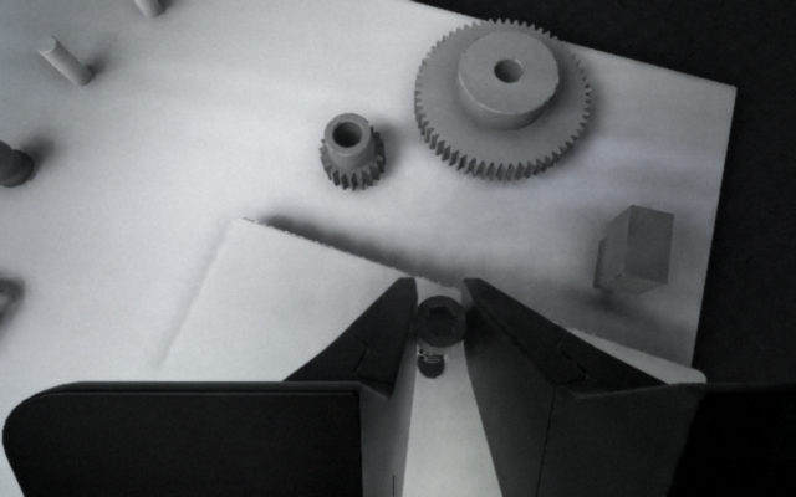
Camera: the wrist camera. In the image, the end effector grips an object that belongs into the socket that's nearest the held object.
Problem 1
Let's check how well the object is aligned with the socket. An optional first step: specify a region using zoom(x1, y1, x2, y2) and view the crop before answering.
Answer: zoom(370, 290, 500, 420)
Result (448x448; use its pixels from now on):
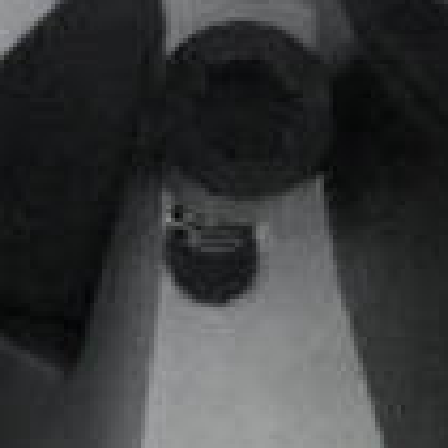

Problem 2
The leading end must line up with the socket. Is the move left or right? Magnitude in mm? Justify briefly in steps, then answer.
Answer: Leading end at [214, 204], socket at [218, 249]
Gap along the axis ≈ 4.5 mm
Pushed straight in, it lands at [211, 207]
Its miss has a component of 5.8 px left
Scale that way ≈ 11.81 px/mm
Offset = 5.8 / 11.81 = 0.5 mm
Answer: Right, 0.5 mm

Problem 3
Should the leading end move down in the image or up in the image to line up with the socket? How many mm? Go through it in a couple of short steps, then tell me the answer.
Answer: Leading end at [214, 204], socket at [218, 249]
Gap along the axis ≈ 4.5 mm
Pushed straight in, it lands at [211, 207]
Its miss has a component of 41.4 px up in the image
Scale that way ≈ 12.11 px/mm
Offset = 41.4 / 12.11 = 3.4 mm
Answer: Down, 3.4 mm

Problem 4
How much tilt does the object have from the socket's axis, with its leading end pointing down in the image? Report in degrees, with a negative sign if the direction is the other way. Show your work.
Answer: Leading end at [214, 204]
20 mm back along its center line: [235, 140]
If it were straight, that would be at [229, 183]
The difference has a component of 43.5 px up in the image
At about 14.44 px/mm, that's 43.5 / 14.44 = 3.0 mm
Its rear end leans asin(3.0 / 20) = 9° that way, so its leading end points down in the image
Answer: +9
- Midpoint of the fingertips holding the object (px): [216, 30]
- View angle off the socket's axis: 4°
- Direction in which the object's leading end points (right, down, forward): [0.00, 0.43, 0.90]
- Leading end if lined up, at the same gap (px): [221, 246]
